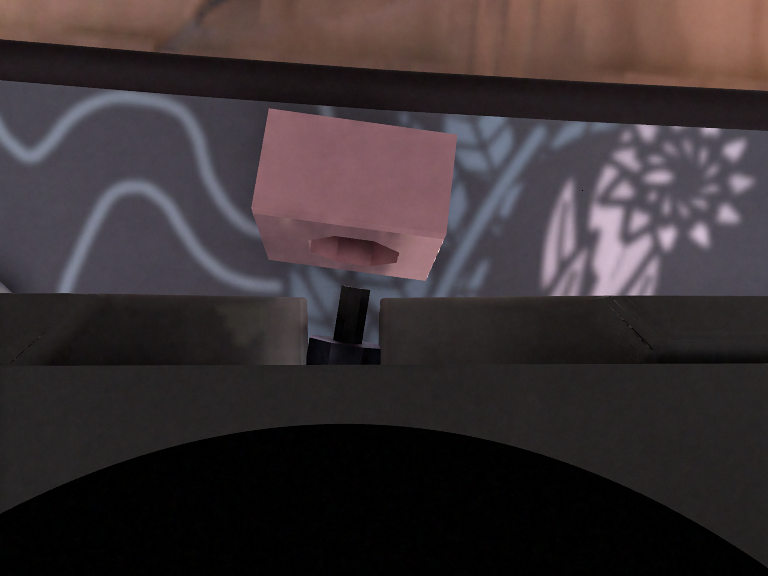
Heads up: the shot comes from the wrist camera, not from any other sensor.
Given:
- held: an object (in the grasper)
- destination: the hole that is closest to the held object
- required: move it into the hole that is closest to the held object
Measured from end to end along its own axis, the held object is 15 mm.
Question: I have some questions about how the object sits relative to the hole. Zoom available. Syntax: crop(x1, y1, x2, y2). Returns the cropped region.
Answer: crop(250, 180, 460, 390)
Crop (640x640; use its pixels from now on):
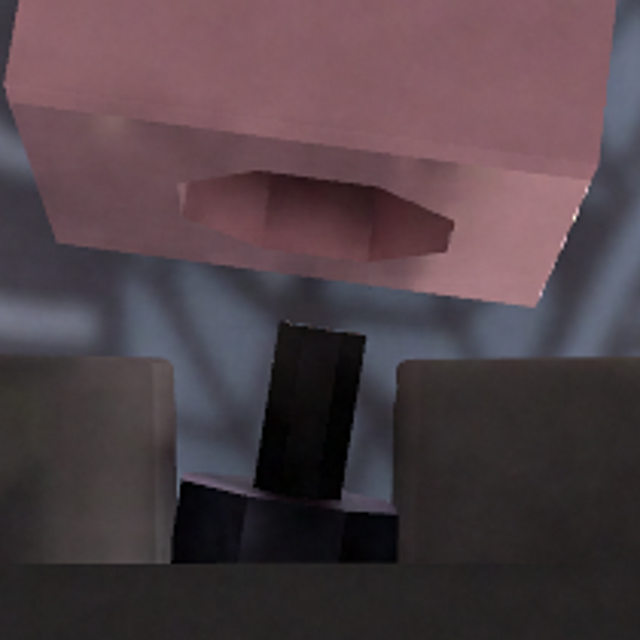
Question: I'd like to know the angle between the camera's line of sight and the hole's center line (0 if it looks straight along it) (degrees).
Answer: 74
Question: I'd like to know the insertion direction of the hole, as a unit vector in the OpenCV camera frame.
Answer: [0.12, -0.96, 0.24]
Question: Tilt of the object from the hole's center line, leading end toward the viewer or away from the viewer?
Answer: Toward
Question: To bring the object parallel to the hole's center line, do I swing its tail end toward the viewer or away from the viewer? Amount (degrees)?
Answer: 14 deg toward
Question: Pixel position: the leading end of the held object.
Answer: [322, 328]
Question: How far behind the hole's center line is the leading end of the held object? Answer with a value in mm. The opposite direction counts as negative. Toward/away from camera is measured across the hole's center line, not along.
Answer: 6
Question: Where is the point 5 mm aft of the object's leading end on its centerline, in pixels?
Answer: [304, 445]
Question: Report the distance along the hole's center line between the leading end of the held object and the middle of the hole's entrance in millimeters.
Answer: 3 mm
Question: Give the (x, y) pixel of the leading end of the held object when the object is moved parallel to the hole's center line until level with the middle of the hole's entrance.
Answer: [332, 260]
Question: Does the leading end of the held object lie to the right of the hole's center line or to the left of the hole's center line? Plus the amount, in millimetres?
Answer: 1 mm right
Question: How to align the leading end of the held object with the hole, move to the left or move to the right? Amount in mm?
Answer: 1 mm left
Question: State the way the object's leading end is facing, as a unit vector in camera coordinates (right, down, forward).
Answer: [0.16, -0.99, -0.01]
